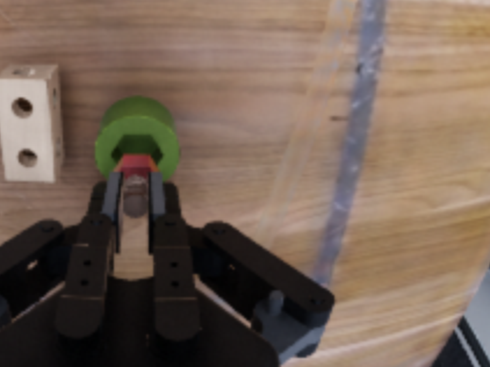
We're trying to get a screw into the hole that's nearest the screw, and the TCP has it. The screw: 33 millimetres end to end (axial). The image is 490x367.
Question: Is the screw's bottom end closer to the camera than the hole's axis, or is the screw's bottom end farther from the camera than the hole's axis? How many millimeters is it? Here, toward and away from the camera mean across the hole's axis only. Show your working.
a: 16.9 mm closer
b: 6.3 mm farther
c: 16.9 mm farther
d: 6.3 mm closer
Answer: Leading end at [136, 172], hole at [137, 155]
Gap along the axis ≈ 7.8 mm
Pushed straight in, it lands at [136, 165]
Its miss has a component of 10.2 px farther from the camera
Scale that way ≈ 1.61 px/mm
Offset = 10.2 / 1.61 = 6.3 mm
=> b
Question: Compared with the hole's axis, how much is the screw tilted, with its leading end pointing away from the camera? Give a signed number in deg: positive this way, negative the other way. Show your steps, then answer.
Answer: Leading end at [136, 172]
30 mm back along its center line: [135, 205]
If it were straight, that would be at [136, 205]
The difference has a component of 0.3 px farther from the camera
At about 1.74 px/mm, that's 0.3 / 1.74 = 0.2 mm
Its back end leans asin(0.2 / 30) = 0° that way
=> 0
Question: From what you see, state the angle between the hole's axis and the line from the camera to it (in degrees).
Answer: 28
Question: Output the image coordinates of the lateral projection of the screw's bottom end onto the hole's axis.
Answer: [137, 162]
